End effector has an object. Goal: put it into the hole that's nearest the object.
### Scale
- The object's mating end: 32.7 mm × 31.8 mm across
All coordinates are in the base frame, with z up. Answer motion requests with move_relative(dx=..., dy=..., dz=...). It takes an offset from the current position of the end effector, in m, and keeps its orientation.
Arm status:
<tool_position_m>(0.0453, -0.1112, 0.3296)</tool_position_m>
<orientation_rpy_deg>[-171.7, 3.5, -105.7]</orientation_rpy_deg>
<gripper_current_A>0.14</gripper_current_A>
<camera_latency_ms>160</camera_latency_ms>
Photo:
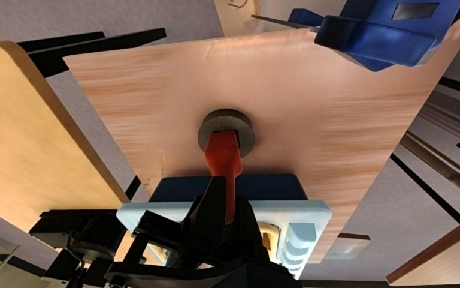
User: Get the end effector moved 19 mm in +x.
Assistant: move_relative(dx=0.0190, dy=0.0000, dz=0.0000)
